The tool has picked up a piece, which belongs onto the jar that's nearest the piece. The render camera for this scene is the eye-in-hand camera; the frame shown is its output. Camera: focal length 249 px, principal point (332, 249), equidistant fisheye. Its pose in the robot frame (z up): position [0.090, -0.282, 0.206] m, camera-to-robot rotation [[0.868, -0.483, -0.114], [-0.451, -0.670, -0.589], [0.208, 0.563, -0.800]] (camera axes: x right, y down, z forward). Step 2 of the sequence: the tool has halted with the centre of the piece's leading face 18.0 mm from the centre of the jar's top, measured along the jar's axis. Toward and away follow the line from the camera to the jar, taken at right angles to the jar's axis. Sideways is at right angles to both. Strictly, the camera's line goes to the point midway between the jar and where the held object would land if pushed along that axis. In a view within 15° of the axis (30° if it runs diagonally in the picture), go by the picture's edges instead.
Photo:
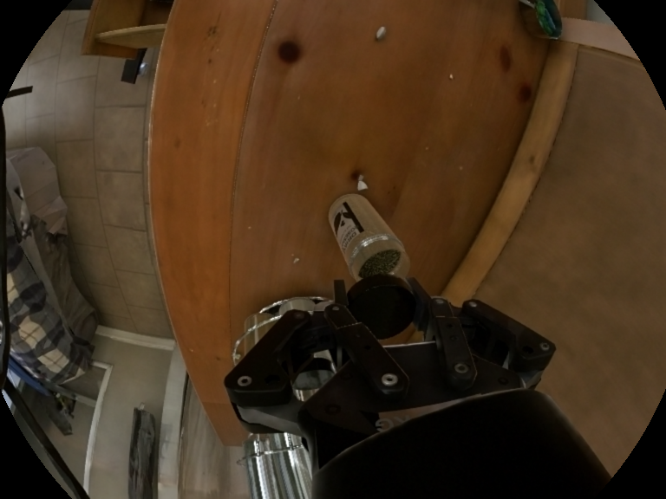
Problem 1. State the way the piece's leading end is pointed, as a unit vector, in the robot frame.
[0.07, -0.22, -0.97]

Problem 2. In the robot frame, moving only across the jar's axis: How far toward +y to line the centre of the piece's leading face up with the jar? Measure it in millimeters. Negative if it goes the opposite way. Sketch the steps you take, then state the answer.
Move to the right ≈ 12.8 mm, along [1.00, -0.02, 0.00]
Move away from the viewer ≈ -3.9 mm, along [-0.02, -1.00, 0.00]
y: 12.8 × -0.02 + -3.9 × -1.0 = 3.6 mm
So: 3.6

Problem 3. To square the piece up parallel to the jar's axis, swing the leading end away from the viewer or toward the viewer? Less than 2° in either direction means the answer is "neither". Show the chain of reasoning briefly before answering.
Leading end at (378, 303)
10 mm back along its center line: (381, 313)
If it were straight, that would be at (383, 314)
The difference has a component of 2.0 px toward the viewer
At about 0.93 px/mm, that's 2.0 / 0.93 = 2.2 mm
Its tail end leans asin(2.2 / 10) = 13° that way, so its leading end points away from the viewer
So: Toward

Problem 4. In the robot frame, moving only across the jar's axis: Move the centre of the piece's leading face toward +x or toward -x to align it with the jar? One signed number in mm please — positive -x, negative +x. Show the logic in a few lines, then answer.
Move to the right ≈ 12.8 mm, along [1.00, -0.02, 0.00]
Move away from the viewer ≈ -3.9 mm, along [-0.02, -1.00, 0.00]
x: 12.8 × 1.0 + -3.9 × -0.02 = 12.9 mm
So: -12.9

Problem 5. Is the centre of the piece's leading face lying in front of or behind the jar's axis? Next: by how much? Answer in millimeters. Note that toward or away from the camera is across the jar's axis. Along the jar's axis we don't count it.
Behind, 3.9 mm

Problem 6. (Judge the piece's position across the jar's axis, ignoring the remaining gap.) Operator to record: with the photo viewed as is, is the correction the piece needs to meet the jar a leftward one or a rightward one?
Rightward

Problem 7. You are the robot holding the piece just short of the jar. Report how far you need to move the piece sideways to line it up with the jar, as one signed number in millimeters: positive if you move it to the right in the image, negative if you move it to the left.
+12.8 mm

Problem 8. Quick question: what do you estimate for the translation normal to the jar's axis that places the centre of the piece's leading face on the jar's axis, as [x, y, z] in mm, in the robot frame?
[12.9, 3.6, 0.0]
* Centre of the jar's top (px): (384, 272)
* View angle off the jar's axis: 47°
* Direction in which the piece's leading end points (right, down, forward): [-0.05, -0.44, 0.90]
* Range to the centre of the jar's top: 17.0 cm
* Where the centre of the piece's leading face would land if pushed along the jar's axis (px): (369, 284)
